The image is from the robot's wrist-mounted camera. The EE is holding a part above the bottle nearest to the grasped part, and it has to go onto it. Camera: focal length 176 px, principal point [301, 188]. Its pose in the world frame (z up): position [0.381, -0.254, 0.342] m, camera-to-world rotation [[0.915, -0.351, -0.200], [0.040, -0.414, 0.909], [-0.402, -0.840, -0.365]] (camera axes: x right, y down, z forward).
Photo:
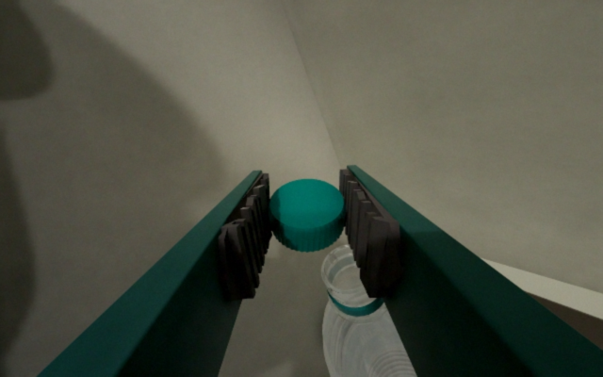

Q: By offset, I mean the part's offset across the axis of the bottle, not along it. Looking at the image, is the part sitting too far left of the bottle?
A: Yes

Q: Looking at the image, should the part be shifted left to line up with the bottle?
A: No

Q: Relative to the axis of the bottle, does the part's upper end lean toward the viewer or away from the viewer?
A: toward

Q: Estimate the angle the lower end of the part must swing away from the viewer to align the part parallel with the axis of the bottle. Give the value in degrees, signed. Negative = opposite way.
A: -18

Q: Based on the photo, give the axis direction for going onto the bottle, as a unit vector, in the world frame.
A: [0.00, 0.00, -1.00]

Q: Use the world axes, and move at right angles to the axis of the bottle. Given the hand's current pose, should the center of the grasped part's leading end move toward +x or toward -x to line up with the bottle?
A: +x

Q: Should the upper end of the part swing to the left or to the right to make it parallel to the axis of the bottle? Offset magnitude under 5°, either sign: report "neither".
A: left

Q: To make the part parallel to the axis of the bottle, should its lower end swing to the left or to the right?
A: right

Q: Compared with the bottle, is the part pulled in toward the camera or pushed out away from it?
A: Pushed out

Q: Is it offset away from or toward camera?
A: Away

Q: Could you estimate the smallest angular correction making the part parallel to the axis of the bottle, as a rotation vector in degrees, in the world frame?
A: [-14, -21, 0]

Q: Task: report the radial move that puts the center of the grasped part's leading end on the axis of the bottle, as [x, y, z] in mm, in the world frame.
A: [8.3, -1.6, 0.0]
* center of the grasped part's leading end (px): [307, 219]
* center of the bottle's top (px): [347, 264]
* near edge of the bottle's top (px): [360, 289]
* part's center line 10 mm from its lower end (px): [306, 203]
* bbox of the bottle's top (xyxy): [320, 243, 377, 292]
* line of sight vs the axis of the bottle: 42°
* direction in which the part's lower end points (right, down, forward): [0.06, 0.79, 0.61]
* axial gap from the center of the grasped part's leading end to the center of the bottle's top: 30.4 mm
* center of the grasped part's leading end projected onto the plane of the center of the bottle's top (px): [330, 266]
